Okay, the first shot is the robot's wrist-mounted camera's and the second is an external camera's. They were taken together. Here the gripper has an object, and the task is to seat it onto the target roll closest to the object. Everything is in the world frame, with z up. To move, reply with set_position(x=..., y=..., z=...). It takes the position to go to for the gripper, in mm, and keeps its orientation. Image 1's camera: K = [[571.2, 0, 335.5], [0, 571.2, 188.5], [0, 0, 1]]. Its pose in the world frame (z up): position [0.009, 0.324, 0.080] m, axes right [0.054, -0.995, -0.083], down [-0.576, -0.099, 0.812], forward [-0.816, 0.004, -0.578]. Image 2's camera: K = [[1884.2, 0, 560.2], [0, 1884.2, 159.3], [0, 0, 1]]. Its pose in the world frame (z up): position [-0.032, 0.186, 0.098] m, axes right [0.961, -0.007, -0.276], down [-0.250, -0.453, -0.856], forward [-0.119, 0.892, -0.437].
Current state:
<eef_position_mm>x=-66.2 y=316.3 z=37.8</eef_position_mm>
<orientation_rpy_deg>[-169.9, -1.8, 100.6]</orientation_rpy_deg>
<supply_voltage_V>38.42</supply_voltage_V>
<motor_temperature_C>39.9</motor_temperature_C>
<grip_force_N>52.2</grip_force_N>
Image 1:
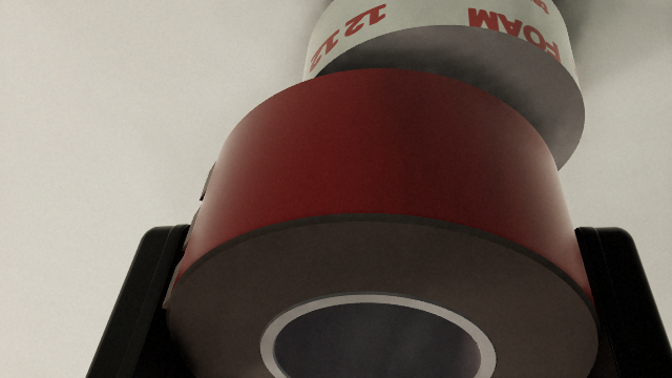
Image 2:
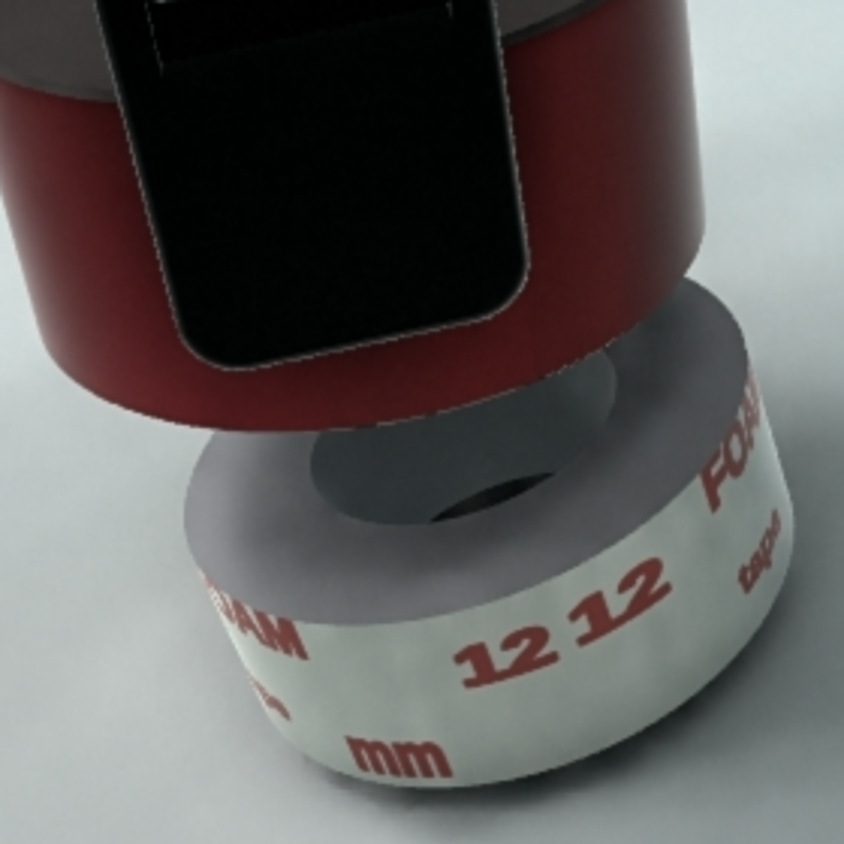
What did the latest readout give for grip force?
52.2 N
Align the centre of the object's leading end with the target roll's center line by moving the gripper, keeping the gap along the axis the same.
set_position(x=-62.6, y=308.1, z=37.8)
